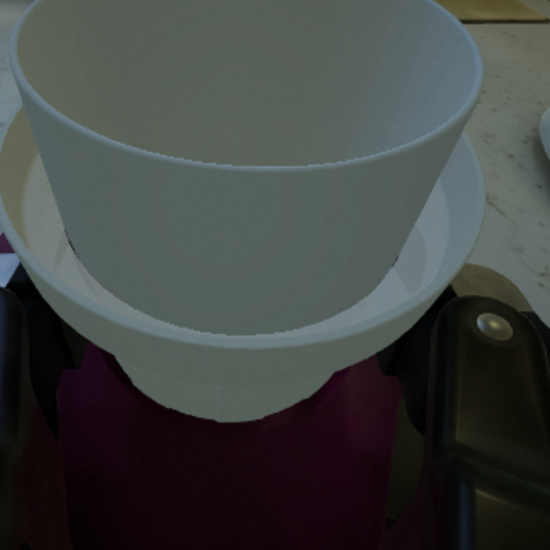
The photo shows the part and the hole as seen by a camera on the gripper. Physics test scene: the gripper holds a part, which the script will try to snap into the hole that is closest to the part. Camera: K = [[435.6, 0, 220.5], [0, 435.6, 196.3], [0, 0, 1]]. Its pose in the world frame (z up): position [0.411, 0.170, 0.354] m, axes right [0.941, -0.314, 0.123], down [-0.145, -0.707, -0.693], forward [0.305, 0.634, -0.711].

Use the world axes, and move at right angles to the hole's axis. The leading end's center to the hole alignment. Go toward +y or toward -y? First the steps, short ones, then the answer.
Move to the right ≈ 0.0 mm, along [0.86, -0.51, 0.00]
Move away from the viewer ≈ 4.5 mm, along [0.51, 0.86, 0.00]
y: 0.0 × -0.51 + 4.5 × 0.86 = 3.9 mm
So: +y

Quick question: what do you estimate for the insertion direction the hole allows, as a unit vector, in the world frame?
[0.00, 0.00, -1.00]

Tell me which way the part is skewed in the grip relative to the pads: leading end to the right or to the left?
left

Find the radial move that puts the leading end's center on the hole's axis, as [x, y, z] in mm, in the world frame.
[2.4, 3.9, 0.0]

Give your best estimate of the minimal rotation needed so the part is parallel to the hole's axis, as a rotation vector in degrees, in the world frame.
[2, 5, 0]

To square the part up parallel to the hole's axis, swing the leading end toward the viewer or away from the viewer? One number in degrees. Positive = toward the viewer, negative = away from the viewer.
+1

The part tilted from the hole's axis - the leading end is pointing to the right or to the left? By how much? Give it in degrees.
right, 5°

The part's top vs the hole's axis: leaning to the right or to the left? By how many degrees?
left, 5°

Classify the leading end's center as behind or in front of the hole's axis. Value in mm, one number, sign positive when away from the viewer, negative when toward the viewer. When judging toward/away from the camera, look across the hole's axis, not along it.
-4.5

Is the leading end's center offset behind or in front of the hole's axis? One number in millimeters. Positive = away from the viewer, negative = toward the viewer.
-4.5
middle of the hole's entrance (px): (228, 286)
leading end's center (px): (226, 291)
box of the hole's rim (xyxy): [89, 191, 360, 433]
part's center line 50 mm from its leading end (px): (239, 115)
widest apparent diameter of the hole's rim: 274 px
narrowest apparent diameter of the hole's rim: 237 px
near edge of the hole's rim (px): (193, 427)
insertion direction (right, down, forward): [-0.12, 0.69, 0.71]
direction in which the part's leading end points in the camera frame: [-0.03, 0.70, 0.72]
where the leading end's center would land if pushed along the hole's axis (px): (224, 301)
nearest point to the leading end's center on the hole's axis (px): (230, 275)
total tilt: 5°
